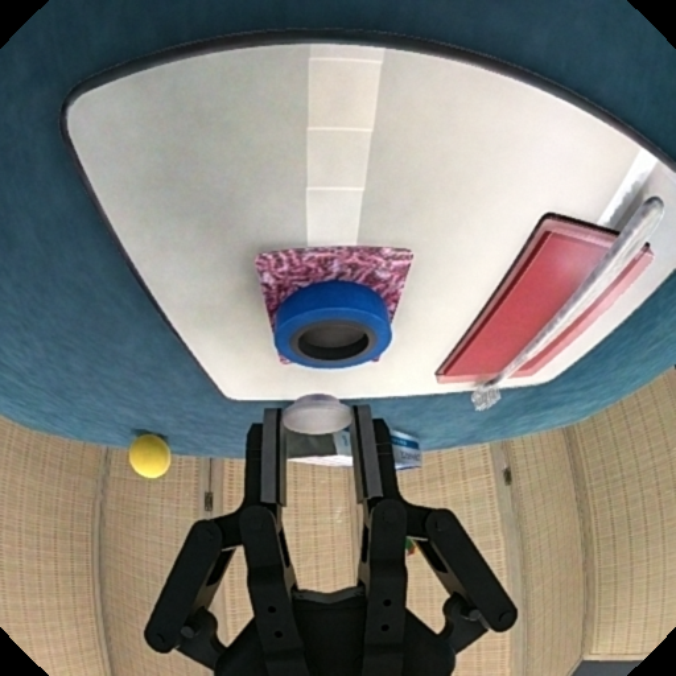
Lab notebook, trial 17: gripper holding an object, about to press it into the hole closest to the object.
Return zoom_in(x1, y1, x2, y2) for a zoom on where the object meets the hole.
zoom_in(210, 300, 410, 500)
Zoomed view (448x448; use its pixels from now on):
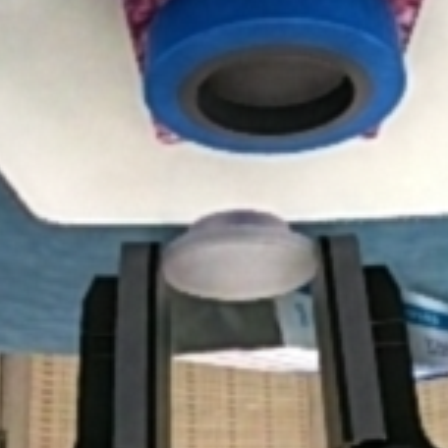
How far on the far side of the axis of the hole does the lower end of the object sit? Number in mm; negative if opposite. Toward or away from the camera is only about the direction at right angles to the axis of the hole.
10.0
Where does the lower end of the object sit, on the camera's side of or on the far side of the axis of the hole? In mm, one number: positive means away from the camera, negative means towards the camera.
10.0
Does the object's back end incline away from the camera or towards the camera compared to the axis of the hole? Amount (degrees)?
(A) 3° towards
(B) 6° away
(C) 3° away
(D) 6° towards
D
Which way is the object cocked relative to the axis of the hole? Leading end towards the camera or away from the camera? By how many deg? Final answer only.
Away, 6°
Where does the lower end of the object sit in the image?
(238, 232)
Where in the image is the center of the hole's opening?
(275, 99)
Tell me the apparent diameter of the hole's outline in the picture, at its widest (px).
160 px
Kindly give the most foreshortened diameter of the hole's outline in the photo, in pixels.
80 px
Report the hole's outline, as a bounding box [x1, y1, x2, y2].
[195, 55, 355, 135]
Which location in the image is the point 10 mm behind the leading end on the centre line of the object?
(240, 282)
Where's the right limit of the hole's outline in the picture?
(354, 96)
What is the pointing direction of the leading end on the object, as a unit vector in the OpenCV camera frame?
[-0.07, -0.80, 0.60]
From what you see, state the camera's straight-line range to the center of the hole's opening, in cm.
12.9 cm
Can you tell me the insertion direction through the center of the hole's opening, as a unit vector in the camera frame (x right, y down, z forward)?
[-0.05, -0.86, 0.51]
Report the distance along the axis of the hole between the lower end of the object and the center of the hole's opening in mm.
22.8 mm
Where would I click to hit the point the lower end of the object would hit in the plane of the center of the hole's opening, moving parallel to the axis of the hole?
(236, 125)
